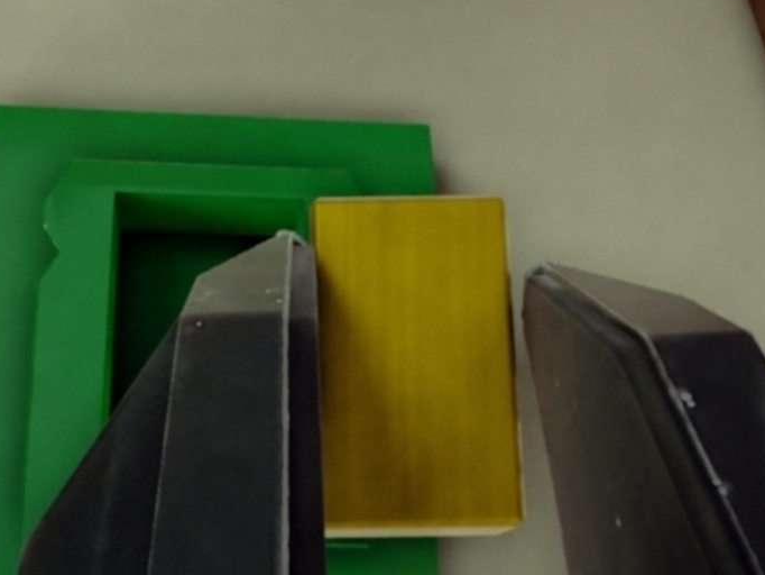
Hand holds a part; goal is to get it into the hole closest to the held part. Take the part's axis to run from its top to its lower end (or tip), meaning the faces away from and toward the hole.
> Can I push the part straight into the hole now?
No. Swing the part's top 7 deg to the right and 2 deg toward the bottom of the picture, pivoting on its lower end. Move the part 17.5 mm to the left and 3.3 mm toward the top of the picture. Then push it straight in.
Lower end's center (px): (404, 381)
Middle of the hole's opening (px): (204, 345)
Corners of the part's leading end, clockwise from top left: (311, 239), (487, 236), (504, 535), (315, 537)
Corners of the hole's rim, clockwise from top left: (112, 189), (305, 197), (300, 508), (94, 505)
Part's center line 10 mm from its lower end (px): (411, 363)
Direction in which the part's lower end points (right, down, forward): [0.01, 0.32, 0.95]
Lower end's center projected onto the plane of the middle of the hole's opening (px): (399, 384)
